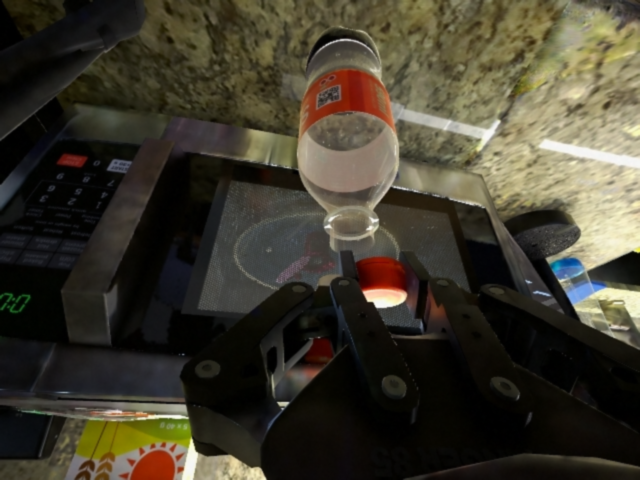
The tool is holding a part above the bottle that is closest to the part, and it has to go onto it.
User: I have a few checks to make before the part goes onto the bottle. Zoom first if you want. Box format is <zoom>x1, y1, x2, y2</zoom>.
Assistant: <zoom>300, 160, 490, 350</zoom>
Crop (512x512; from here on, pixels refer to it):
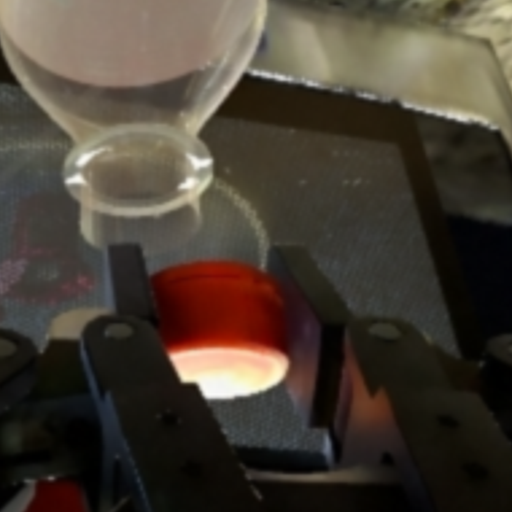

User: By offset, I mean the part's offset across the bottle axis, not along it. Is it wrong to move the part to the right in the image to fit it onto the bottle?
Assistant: Yes

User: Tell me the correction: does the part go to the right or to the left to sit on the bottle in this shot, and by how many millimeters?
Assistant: To the left, 12.5 millimeters

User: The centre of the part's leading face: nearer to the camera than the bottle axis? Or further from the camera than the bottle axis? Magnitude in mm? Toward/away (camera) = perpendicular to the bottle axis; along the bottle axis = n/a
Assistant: Further, 5.0 mm

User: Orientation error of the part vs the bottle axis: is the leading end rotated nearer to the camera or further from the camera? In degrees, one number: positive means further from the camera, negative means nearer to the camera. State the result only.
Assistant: 0

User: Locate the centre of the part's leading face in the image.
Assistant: (206, 296)

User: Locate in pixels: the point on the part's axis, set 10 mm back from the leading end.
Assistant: (210, 341)

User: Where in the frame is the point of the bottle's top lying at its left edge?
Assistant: (63, 183)

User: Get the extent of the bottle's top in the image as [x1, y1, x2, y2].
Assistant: [62, 129, 212, 217]

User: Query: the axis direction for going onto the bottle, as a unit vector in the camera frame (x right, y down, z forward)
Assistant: [0.02, -0.83, 0.55]

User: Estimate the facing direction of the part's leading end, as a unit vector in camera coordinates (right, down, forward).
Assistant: [0.03, -0.84, 0.54]

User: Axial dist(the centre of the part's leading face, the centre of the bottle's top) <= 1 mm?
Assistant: No

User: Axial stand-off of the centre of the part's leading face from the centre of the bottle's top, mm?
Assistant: 28.1 mm

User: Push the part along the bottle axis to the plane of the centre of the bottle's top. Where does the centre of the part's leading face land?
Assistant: (195, 184)

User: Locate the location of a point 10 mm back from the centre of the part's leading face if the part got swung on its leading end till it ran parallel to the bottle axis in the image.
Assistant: (211, 341)

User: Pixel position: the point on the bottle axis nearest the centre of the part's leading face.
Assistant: (143, 289)

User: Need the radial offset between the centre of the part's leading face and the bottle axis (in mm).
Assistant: 13.4 mm
